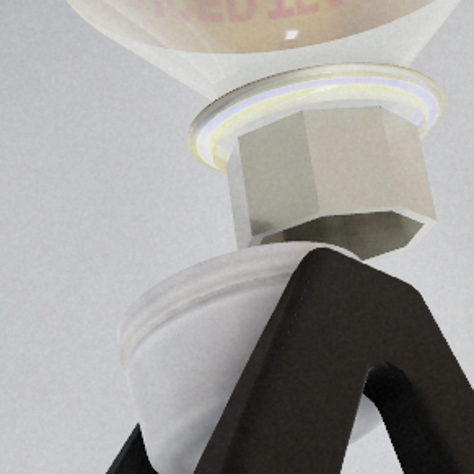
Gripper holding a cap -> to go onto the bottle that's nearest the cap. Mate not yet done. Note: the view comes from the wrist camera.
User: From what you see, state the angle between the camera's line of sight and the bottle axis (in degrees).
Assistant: 72.7
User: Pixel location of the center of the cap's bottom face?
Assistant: (243, 307)
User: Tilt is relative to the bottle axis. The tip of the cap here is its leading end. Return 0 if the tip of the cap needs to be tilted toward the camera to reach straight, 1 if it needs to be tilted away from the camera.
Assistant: 0
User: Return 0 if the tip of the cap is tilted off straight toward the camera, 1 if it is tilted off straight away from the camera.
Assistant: 1
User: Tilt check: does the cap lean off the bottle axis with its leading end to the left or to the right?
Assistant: left
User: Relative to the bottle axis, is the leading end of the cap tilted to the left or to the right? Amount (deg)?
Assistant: 7.2 degrees left
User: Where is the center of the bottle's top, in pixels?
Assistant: (337, 242)
